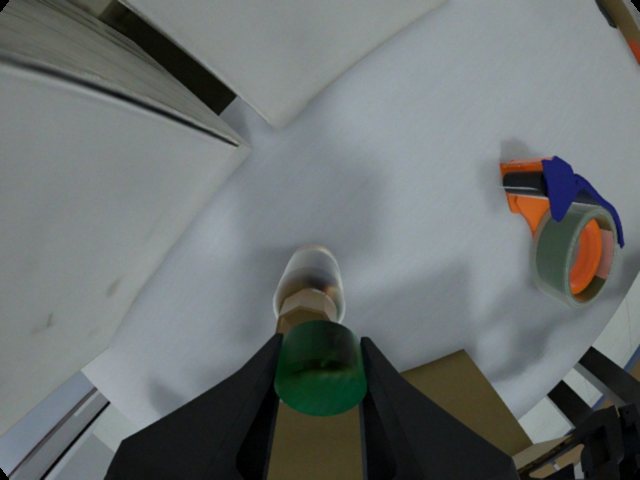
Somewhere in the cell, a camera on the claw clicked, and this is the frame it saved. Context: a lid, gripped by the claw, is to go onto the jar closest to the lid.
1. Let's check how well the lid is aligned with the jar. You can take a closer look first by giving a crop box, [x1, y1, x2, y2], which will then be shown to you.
[250, 280, 400, 430]
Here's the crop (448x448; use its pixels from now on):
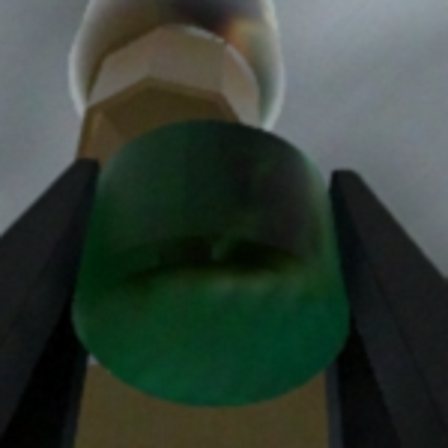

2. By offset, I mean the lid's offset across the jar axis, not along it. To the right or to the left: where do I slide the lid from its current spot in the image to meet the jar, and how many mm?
To the left, 7.1 mm

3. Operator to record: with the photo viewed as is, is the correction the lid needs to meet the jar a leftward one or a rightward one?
Leftward

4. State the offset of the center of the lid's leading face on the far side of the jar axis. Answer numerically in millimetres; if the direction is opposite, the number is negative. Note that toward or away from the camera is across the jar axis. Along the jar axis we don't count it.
3.1

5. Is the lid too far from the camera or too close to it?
Too far from the camera, by 3.1 mm.

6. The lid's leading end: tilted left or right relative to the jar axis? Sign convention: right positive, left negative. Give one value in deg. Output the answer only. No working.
-1

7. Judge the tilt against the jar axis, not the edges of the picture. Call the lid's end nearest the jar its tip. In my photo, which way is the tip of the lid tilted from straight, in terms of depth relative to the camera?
Toward the camera

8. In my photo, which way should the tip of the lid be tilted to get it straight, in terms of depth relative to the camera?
Away from the camera

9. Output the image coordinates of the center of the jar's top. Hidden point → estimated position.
(165, 162)

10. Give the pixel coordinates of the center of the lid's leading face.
(212, 211)

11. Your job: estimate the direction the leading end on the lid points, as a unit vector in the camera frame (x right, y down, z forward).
[0.03, -0.32, 0.95]

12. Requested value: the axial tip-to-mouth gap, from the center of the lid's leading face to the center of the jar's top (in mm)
6.6 mm

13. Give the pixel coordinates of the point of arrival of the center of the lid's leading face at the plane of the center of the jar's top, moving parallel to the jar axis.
(213, 186)
